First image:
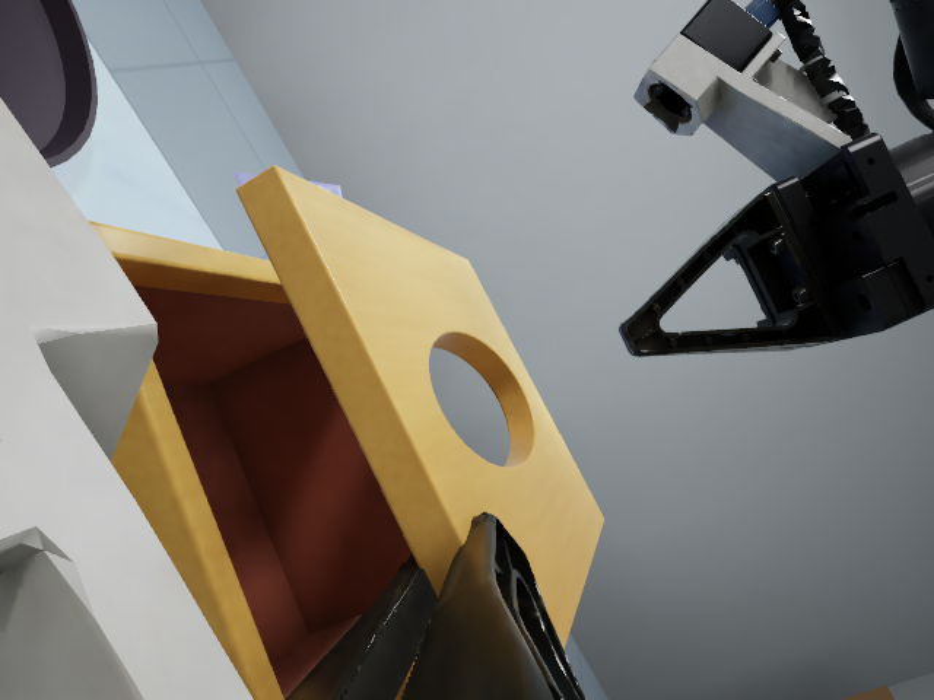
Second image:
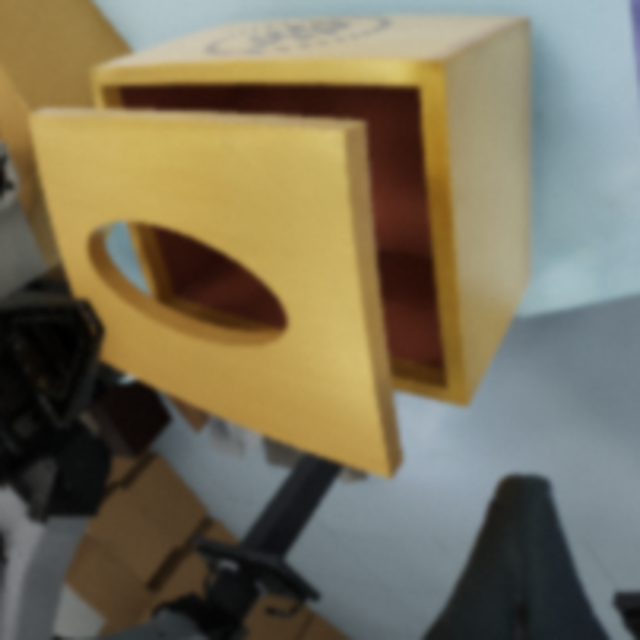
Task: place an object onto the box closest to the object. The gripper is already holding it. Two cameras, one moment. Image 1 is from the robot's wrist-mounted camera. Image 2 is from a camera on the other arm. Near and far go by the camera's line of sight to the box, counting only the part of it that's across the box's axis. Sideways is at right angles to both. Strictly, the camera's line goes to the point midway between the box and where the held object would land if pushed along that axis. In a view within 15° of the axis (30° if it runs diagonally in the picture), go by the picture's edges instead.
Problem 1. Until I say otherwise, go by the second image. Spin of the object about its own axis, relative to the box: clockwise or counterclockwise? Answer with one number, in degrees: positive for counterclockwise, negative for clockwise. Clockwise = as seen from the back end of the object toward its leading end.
0
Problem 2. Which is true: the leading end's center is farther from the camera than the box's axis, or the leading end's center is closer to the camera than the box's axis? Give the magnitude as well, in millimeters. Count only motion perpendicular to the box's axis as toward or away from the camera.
0.2 mm closer
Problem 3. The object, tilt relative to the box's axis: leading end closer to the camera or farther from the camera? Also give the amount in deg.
2° farther
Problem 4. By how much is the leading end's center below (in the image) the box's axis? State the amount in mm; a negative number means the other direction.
-0.2
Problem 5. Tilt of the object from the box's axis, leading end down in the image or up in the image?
down
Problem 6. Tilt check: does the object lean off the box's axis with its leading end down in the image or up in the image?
down
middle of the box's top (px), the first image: x=364, y=458
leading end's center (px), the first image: x=462, y=414
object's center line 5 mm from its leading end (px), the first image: x=478, y=406
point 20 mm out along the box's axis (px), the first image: x=429, y=430
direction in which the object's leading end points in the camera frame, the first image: [-0.86, 0.47, 0.21]
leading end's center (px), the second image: x=189, y=271
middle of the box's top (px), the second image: x=246, y=229
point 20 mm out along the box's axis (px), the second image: x=209, y=257
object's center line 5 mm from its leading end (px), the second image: x=178, y=279
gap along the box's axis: 30.1 mm
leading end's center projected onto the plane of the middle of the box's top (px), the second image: x=246, y=228
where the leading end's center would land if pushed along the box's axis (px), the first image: x=364, y=457
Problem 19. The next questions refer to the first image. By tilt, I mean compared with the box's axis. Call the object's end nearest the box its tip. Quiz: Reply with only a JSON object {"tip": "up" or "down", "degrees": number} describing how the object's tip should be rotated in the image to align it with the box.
{"tip": "up", "degrees": 4}
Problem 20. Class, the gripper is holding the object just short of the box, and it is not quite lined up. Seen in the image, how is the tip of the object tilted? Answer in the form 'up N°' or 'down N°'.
down 4°
